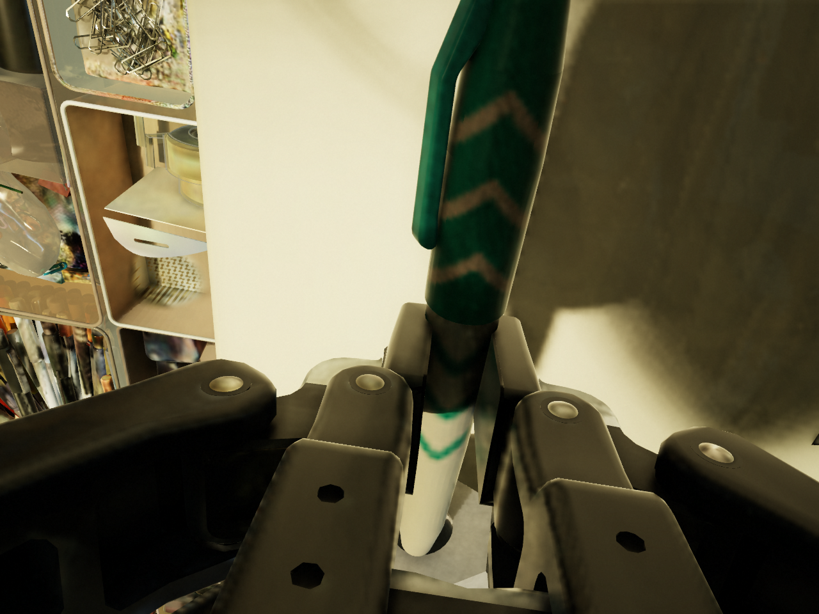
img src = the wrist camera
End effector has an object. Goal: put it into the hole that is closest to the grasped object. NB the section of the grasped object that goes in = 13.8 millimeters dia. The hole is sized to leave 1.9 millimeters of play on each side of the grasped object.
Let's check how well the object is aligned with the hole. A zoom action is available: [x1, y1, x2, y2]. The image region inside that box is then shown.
[280, 364, 530, 614]
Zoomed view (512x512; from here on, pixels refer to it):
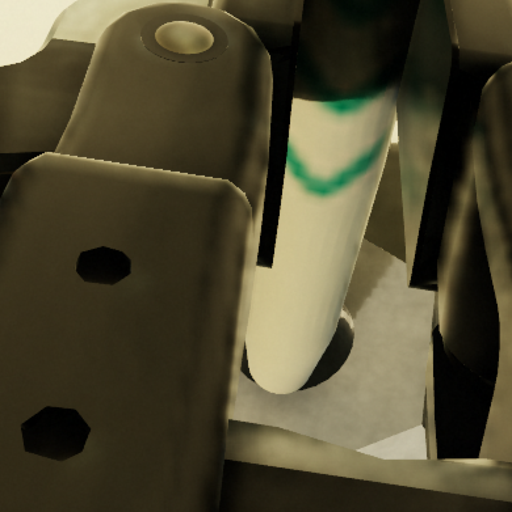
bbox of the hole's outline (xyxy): [229, 282, 354, 391]
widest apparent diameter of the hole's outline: 125 px
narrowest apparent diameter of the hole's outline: 108 px
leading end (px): (279, 365)
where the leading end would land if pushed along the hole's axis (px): (281, 376)
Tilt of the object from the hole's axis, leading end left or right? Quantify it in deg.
12 degrees left
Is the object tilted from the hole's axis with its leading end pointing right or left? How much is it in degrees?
12 degrees left
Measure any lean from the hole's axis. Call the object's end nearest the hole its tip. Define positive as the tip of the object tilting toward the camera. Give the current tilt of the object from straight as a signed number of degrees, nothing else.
-5
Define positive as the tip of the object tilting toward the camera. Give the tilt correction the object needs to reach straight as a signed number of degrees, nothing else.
5
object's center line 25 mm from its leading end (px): (302, 253)
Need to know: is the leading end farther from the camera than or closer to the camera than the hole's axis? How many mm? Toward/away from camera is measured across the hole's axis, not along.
6.2 mm closer
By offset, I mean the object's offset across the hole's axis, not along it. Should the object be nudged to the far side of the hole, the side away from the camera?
Yes
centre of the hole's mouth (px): (291, 334)
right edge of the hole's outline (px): (353, 322)
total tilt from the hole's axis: 13 degrees
